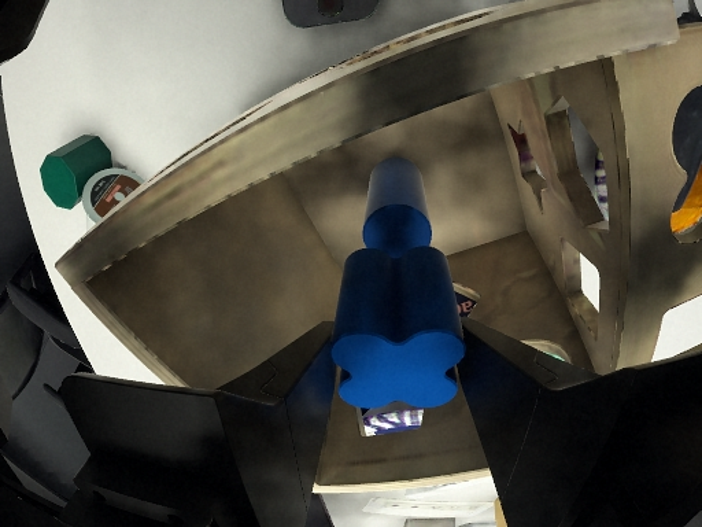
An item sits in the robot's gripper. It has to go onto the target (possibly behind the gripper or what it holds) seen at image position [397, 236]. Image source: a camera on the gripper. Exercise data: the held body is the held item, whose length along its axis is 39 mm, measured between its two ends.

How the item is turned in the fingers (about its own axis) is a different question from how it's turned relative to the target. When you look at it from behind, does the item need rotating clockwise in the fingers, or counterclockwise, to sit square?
clockwise

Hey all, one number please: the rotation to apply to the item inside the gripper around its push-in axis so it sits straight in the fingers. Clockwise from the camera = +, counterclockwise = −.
3°

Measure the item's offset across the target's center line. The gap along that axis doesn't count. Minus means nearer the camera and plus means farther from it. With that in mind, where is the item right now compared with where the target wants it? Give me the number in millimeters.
+5.9 mm
